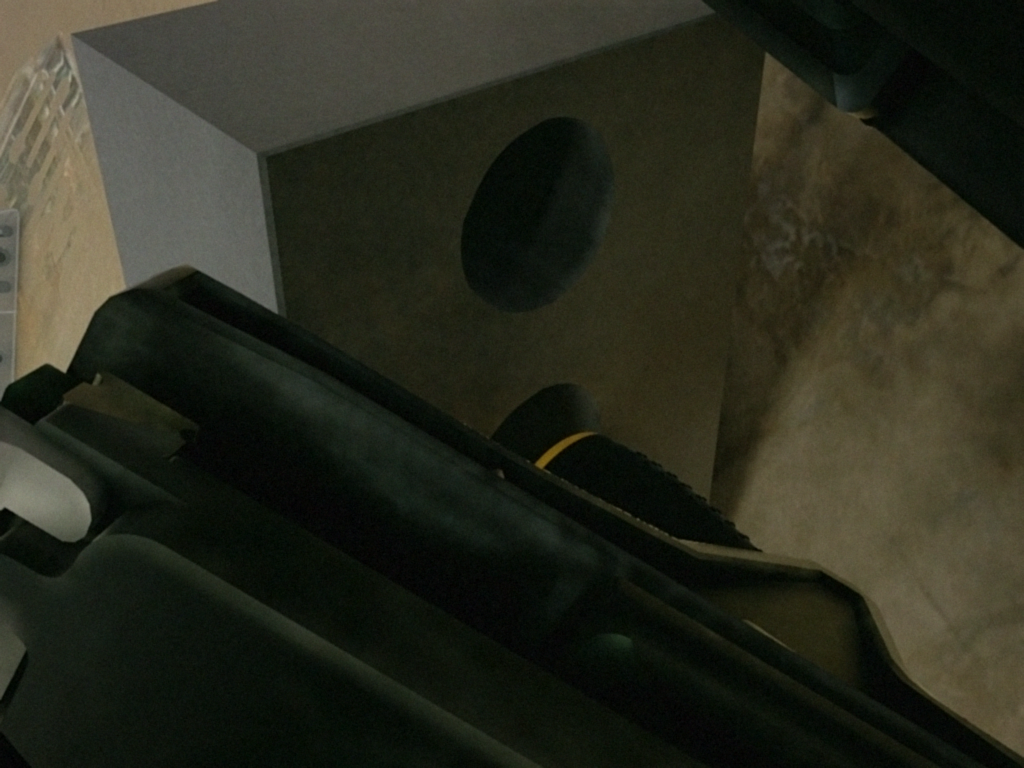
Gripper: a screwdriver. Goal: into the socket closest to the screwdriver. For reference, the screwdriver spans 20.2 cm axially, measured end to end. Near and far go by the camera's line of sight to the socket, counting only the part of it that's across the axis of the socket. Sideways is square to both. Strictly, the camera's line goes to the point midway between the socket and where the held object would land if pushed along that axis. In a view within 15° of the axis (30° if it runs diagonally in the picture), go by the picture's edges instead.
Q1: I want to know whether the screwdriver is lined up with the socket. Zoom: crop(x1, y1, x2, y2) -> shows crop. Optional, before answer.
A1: crop(380, 300, 710, 630)
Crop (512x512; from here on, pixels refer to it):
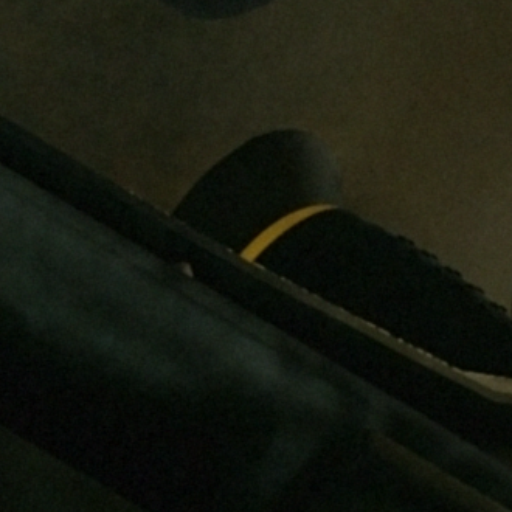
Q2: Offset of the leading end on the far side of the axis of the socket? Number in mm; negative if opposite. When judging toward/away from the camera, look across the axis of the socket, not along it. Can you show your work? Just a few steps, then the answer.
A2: Leading end at (262, 261), socket at (247, 253)
Gap along the axis ≈ 2.1 mm
Pushed straight in, it lands at (250, 252)
Its miss has a component of 1.2 px away from the camera
Scale that way ≈ 5.09 px/mm
Offset = 1.2 / 5.09 = 0.2 mm
=> 0.2
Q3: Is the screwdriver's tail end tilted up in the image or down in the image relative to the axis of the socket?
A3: Down
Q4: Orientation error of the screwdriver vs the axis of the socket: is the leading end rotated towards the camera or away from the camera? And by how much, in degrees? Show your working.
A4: Leading end at (262, 261)
10 mm back along its center line: (321, 318)
If it were straight, that would be at (322, 305)
The difference has a component of 8.6 px away from the camera
At about 4.9 px/mm, that's 8.6 / 4.9 = 1.8 mm
Its tail end leans asin(1.8 / 10) = 10° that way, so its leading end points towards the camera
=> Towards, 10°
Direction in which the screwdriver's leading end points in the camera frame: [-0.64, -0.60, 0.48]
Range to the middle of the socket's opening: 21.1 cm
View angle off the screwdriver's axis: 65°
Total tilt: 12°
